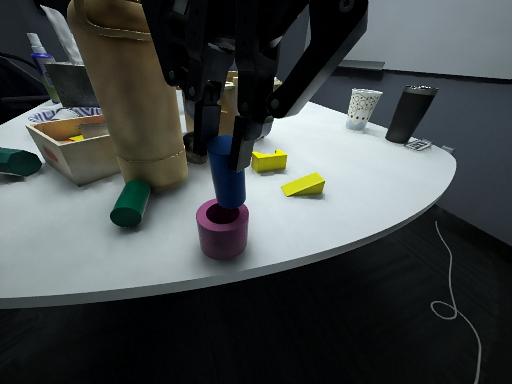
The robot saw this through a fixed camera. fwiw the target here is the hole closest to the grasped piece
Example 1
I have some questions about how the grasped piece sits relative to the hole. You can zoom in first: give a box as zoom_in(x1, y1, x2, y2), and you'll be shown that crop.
zoom_in(160, 110, 300, 250)
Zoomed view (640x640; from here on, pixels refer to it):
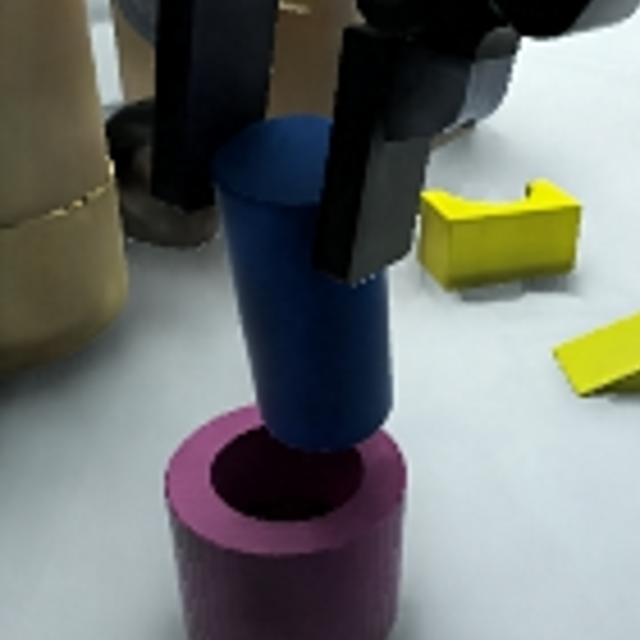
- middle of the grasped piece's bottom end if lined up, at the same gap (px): (286, 419)
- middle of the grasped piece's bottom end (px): (326, 402)
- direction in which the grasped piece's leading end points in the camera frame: [-0.02, 0.70, 0.71]
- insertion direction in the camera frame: [-0.07, 0.82, 0.56]
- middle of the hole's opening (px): (288, 468)

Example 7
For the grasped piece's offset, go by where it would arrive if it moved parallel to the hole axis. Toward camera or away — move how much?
5.7 mm toward the camera.

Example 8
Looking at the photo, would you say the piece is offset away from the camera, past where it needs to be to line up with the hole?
Yes
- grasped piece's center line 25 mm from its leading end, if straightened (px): (326, 303)

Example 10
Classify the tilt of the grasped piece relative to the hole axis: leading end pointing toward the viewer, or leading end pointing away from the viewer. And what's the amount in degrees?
away, 10 deg
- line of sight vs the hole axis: 49 deg
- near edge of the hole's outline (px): (287, 522)

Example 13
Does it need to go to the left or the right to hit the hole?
left

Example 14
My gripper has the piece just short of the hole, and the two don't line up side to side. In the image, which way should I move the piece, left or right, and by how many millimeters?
Left, 8.6 mm

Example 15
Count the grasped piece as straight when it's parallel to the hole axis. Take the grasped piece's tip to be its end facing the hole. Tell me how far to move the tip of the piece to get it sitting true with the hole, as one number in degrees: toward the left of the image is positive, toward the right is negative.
4°
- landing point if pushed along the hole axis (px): (326, 451)
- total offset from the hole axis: 10.3 mm
